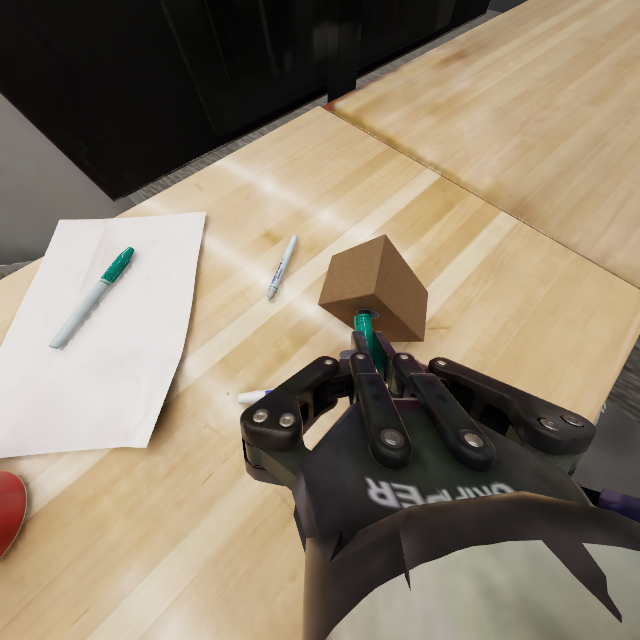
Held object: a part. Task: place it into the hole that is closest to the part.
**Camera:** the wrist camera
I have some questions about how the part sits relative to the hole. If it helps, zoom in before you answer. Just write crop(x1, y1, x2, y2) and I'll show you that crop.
crop(310, 280, 410, 380)
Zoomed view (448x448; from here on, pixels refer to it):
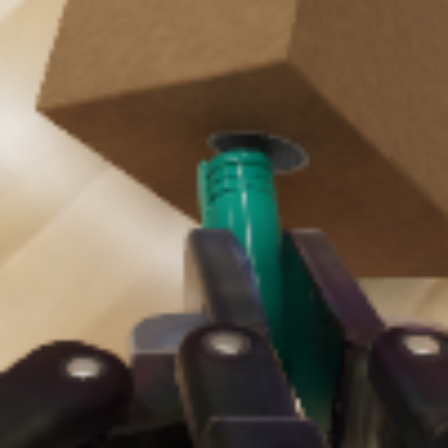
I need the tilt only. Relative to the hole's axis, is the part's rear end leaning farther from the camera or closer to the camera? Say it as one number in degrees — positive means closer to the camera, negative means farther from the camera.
+1
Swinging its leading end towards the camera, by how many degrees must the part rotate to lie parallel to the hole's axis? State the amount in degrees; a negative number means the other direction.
+1
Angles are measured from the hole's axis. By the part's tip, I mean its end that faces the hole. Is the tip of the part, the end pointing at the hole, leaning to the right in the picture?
No
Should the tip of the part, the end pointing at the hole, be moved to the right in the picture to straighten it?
Yes
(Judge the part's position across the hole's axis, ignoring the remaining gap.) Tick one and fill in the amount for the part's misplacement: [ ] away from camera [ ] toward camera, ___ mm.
Toward camera, 3.0 mm
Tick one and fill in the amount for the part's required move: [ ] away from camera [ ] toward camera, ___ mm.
Away from camera, 3.0 mm
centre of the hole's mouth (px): x=256, y=151
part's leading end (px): x=234, y=163
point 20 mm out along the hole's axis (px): x=237, y=251
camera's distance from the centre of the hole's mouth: 18.5 cm
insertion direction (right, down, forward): [0.25, -0.90, 0.36]
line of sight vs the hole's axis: 65°
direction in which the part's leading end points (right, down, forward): [-0.02, -0.91, 0.42]
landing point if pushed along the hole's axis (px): x=238, y=141
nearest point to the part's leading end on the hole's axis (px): x=252, y=174
